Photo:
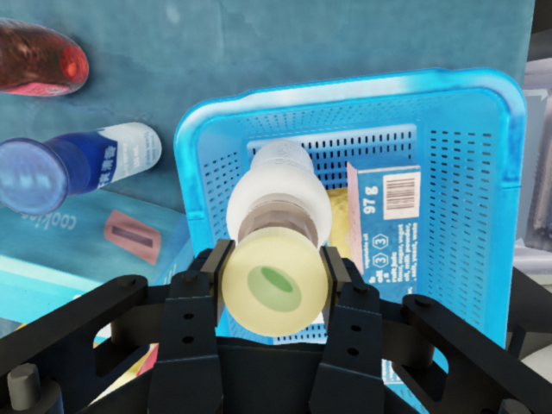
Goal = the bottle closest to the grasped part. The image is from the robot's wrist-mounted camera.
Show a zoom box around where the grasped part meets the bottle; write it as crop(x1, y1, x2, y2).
crop(210, 170, 380, 340)
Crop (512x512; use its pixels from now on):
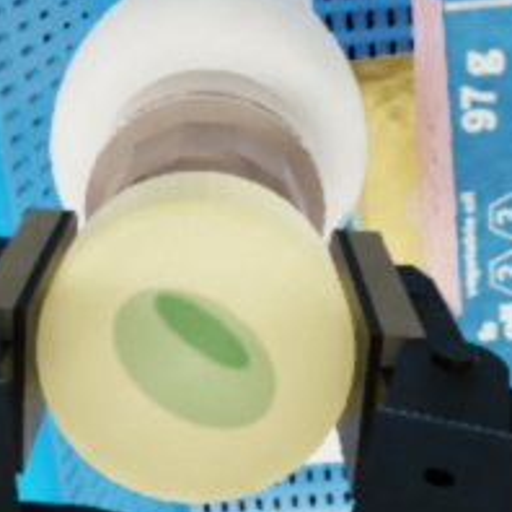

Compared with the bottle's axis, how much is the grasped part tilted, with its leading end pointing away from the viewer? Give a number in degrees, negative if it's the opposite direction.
+7

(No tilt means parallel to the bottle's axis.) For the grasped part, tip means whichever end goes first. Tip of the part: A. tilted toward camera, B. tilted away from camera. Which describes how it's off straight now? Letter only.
B
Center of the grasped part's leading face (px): [198, 307]
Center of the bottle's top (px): [202, 250]
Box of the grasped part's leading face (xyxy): [57, 169, 339, 439]
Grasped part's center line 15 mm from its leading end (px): [195, 349]
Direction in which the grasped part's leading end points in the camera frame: [0.02, -0.17, 0.99]
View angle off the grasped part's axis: 21°
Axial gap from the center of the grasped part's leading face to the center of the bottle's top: 17.8 mm
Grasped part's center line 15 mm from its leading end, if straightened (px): [195, 363]
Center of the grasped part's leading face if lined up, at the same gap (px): [199, 303]
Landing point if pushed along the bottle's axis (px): [201, 254]
